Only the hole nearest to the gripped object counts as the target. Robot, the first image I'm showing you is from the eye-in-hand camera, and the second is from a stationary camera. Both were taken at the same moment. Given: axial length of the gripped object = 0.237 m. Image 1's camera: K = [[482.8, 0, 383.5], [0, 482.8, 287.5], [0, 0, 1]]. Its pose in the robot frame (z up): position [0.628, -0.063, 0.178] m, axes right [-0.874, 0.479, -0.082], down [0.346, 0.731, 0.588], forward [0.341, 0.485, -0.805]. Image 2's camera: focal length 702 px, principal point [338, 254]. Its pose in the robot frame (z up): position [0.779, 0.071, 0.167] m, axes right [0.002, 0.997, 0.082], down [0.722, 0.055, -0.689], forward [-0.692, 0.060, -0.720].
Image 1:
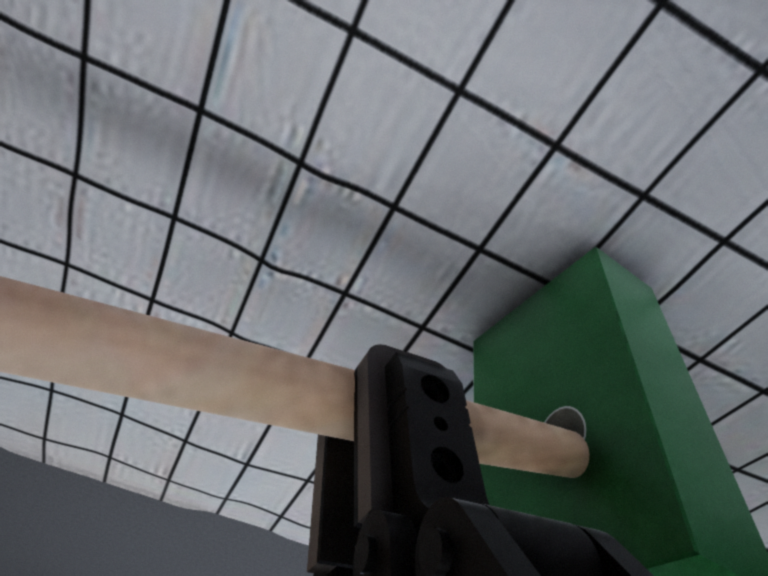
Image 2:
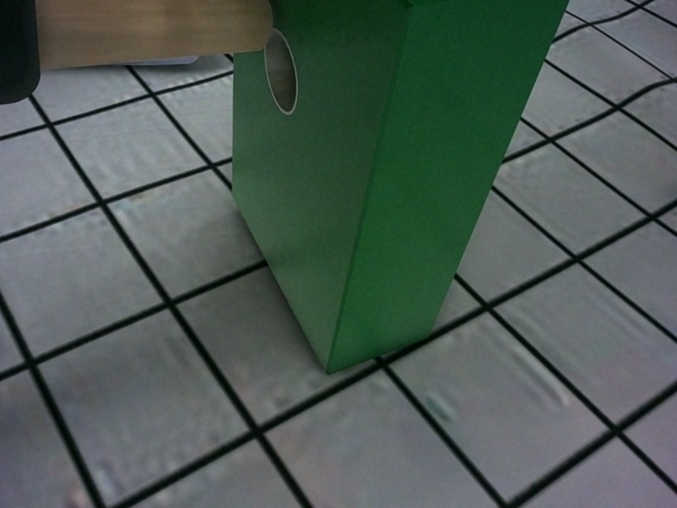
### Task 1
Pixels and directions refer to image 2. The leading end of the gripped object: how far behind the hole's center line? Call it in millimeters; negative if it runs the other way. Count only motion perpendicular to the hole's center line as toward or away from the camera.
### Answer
-2

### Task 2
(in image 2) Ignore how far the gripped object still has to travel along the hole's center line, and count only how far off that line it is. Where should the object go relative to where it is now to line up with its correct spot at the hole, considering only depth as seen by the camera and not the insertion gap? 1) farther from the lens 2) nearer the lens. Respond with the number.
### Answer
1

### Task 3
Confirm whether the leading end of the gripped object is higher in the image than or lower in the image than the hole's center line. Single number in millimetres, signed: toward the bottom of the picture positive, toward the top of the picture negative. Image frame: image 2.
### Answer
-11

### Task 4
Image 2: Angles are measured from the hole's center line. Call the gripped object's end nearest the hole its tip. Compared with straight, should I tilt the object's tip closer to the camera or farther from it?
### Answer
Closer to the camera.

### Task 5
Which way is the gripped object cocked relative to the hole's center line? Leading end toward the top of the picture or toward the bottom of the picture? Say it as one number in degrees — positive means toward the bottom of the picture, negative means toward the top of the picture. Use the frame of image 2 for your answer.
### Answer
+6

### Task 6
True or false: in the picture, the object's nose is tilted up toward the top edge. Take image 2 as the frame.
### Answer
False
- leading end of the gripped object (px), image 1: [574, 454]
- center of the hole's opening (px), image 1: [561, 434]
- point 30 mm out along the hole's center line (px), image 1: [484, 391]
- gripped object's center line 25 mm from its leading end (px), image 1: [502, 438]
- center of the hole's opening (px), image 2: [280, 72]
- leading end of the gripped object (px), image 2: [260, 19]
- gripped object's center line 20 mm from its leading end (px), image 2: [170, 22]
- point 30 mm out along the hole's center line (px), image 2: [143, 99]
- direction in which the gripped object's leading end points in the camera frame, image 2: [0.80, -0.21, 0.56]
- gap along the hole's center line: 3 mm
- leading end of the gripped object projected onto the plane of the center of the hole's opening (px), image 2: [273, 17]
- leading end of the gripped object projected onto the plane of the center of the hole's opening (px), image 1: [581, 458]

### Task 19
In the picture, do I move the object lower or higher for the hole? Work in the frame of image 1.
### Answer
Move it higher in the picture.
